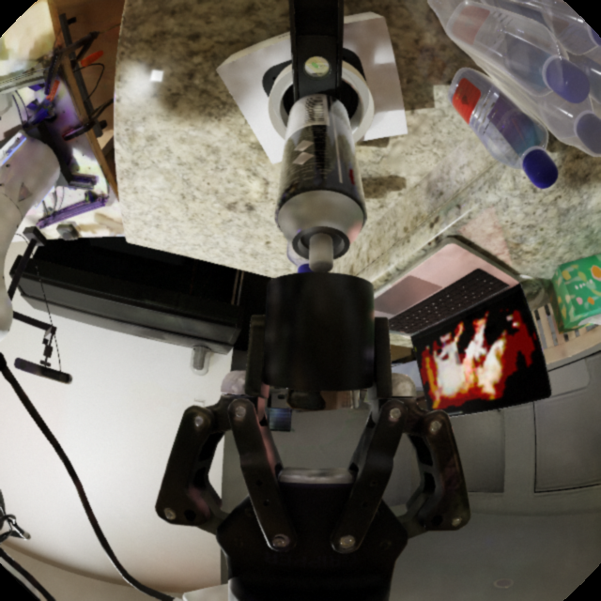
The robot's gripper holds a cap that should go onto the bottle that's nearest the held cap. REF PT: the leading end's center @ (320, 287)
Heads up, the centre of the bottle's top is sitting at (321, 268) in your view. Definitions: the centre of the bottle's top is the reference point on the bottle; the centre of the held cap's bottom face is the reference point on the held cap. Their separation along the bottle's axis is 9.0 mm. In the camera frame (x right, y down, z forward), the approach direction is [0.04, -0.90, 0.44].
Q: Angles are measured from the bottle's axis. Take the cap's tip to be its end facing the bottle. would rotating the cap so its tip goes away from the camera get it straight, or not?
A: yes
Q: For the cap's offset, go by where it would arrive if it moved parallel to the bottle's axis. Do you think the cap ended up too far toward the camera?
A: No
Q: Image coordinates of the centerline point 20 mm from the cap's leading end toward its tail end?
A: (319, 328)
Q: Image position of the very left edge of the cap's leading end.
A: (268, 286)
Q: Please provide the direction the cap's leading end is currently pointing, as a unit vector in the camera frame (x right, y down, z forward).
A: [0.04, -0.98, 0.20]
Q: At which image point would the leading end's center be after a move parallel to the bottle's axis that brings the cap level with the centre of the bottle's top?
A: (320, 272)
